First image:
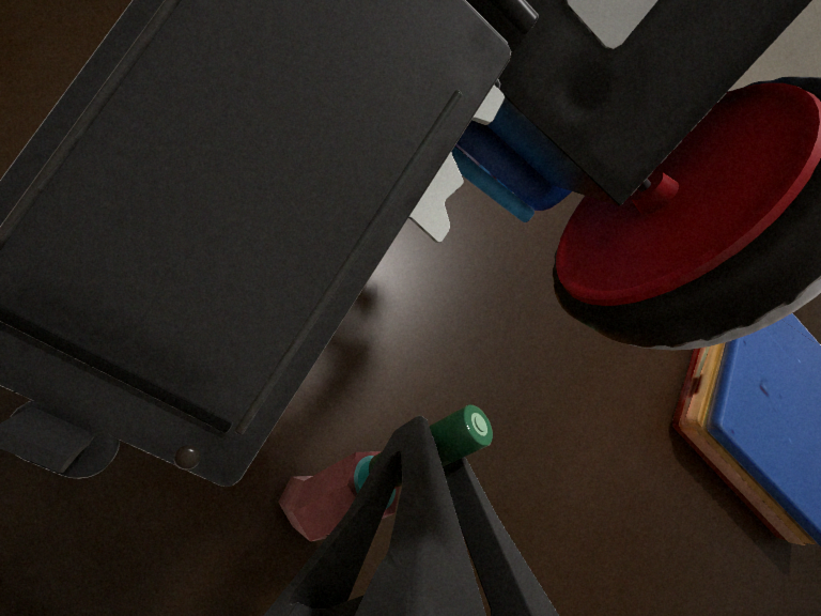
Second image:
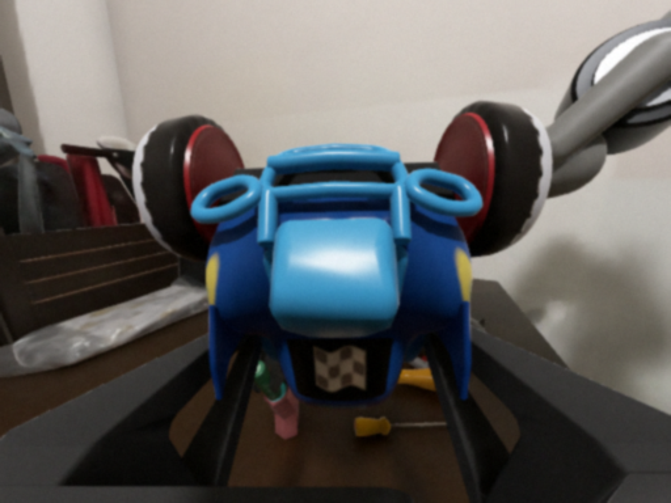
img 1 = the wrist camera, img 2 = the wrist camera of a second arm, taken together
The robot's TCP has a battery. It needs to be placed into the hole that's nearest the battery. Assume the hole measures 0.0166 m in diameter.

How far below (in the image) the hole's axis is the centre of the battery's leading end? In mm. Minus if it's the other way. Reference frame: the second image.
3.3

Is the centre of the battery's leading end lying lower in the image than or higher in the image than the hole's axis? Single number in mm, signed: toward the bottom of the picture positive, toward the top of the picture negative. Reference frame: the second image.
3.3

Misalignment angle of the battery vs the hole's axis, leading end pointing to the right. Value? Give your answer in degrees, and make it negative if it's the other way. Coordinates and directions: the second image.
0
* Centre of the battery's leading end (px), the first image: (381, 473)
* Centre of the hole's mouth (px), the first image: (375, 482)
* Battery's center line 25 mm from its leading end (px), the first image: (427, 450)
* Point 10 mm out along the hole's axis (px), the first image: (392, 474)
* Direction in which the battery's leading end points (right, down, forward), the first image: [-0.68, 0.53, 0.51]
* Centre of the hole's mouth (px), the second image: (276, 390)
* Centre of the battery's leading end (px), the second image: (274, 392)
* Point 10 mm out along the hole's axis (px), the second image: (273, 385)
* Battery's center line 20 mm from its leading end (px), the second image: (267, 383)
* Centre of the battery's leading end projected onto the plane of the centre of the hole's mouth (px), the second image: (275, 393)
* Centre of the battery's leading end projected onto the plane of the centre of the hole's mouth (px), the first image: (378, 474)
